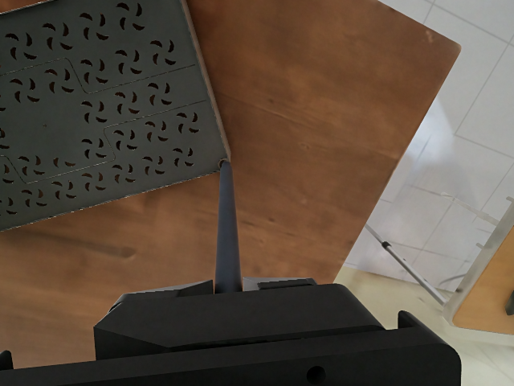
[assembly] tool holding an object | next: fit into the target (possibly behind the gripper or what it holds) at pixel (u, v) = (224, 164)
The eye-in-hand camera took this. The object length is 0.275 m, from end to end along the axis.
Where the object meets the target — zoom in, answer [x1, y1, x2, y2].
[170, 130, 270, 230]
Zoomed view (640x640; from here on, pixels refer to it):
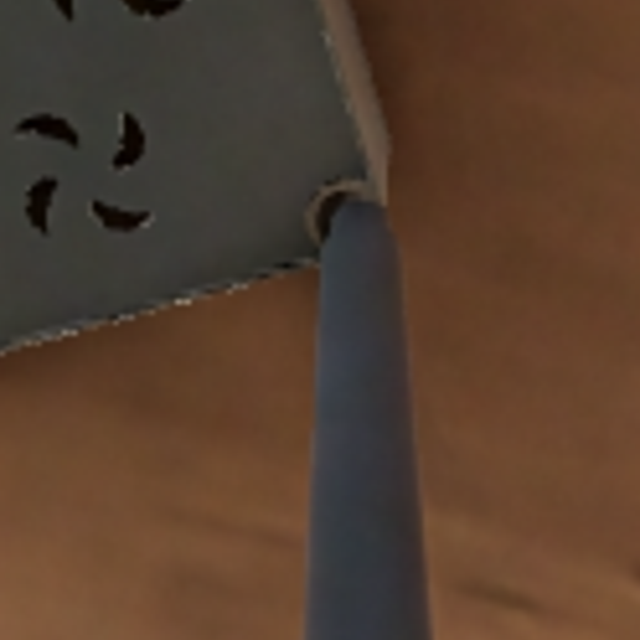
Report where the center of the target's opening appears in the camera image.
x=347, y=220
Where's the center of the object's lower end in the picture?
x=361, y=228
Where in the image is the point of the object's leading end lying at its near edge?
x=361, y=199
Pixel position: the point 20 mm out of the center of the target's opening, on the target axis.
x=347, y=251
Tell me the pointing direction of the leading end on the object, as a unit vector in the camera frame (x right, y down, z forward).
[-0.11, -0.40, 0.91]
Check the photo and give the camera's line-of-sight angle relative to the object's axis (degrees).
18°
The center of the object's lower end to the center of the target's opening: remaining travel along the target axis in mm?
Hard to tell from this far: roughly 0 to 7 mm. A closer look would help.
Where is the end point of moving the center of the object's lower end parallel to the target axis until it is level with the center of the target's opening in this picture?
x=361, y=227
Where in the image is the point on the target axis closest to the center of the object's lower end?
x=347, y=221
